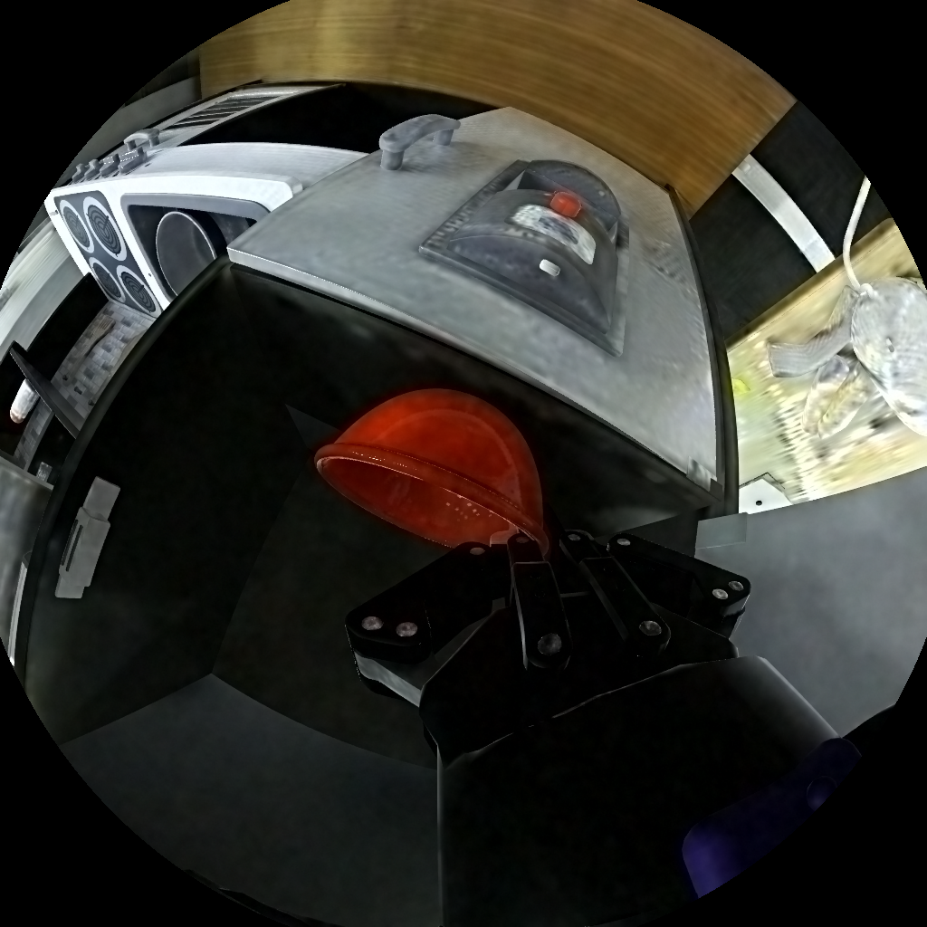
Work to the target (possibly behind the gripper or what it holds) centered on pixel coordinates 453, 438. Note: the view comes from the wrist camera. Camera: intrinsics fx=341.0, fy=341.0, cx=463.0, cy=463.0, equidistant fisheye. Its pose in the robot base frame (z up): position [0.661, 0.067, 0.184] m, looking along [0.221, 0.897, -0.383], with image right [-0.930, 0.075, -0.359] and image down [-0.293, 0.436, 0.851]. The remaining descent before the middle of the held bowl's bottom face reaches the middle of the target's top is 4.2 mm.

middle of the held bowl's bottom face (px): (463, 424)
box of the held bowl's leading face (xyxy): [410, 386, 519, 454]
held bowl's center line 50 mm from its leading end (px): (426, 515)
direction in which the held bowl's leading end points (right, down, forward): [0.34, -0.86, 0.38]
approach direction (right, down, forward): [0.36, -0.85, 0.38]
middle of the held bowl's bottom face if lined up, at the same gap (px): (450, 444)
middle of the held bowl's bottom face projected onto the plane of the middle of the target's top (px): (466, 417)
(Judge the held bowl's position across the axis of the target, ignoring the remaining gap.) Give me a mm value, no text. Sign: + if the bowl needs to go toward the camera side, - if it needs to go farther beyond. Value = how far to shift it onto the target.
-28.8
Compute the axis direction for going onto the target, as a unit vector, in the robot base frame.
[0.00, 0.00, -1.00]
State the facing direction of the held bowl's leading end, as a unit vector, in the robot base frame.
[0.02, 0.00, -1.00]
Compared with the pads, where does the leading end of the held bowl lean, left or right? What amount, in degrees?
right, 21°
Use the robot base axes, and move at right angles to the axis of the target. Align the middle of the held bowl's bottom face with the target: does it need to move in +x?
yes
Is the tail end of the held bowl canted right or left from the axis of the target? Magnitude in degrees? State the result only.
right, 1°
